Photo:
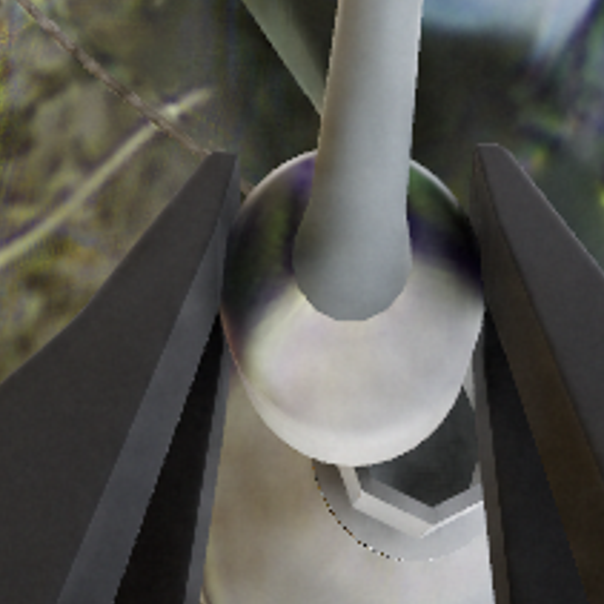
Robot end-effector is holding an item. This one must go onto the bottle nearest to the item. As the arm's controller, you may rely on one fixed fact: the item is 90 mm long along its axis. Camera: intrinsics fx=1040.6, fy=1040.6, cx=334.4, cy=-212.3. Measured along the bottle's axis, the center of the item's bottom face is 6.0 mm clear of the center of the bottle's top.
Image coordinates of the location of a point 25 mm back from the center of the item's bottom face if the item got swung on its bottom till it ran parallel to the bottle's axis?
(371, 256)
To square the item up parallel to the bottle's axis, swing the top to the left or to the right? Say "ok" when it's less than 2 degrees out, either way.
Right
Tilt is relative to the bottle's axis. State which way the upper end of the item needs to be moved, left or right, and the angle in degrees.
Right, 4 degrees
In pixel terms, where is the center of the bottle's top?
(427, 411)
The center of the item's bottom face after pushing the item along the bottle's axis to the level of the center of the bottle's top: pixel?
(348, 340)
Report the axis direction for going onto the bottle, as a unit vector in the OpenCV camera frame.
[-0.05, 0.64, 0.76]
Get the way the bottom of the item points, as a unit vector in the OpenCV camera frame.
[0.01, 0.66, 0.75]
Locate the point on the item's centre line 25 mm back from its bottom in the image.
(351, 252)
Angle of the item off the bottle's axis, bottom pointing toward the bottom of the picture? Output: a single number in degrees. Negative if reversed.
1
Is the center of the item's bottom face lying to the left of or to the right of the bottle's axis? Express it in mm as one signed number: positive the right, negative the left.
-8.4
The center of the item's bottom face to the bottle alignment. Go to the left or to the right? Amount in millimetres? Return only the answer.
8.4 mm right
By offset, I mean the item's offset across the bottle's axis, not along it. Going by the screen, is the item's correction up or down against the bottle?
The correction is down on the screen.
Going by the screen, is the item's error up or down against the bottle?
The error is up on the screen.
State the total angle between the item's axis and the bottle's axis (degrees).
4
